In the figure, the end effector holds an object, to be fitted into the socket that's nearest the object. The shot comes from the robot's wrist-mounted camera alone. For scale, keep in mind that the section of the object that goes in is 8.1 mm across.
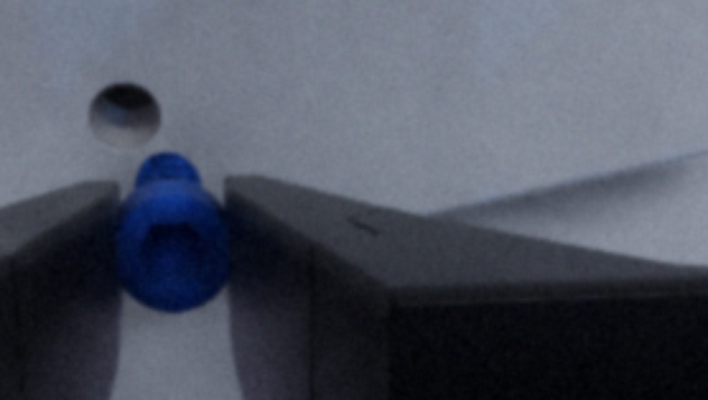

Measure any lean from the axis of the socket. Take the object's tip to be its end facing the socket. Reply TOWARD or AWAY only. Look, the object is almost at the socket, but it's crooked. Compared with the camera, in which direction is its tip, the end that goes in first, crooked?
AWAY
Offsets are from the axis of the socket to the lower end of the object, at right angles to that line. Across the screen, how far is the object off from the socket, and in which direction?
6.4 mm to the right
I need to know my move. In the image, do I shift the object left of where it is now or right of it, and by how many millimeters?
Left of it, 6.4 mm
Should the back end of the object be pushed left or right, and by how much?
Left, 1.9°
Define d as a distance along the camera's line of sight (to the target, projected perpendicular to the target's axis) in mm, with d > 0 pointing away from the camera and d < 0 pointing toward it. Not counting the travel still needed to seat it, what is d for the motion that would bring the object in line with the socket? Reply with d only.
-4.4
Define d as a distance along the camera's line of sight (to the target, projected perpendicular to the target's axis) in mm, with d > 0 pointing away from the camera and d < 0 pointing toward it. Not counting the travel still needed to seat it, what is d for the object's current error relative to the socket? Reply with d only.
4.4
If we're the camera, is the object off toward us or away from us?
away from us
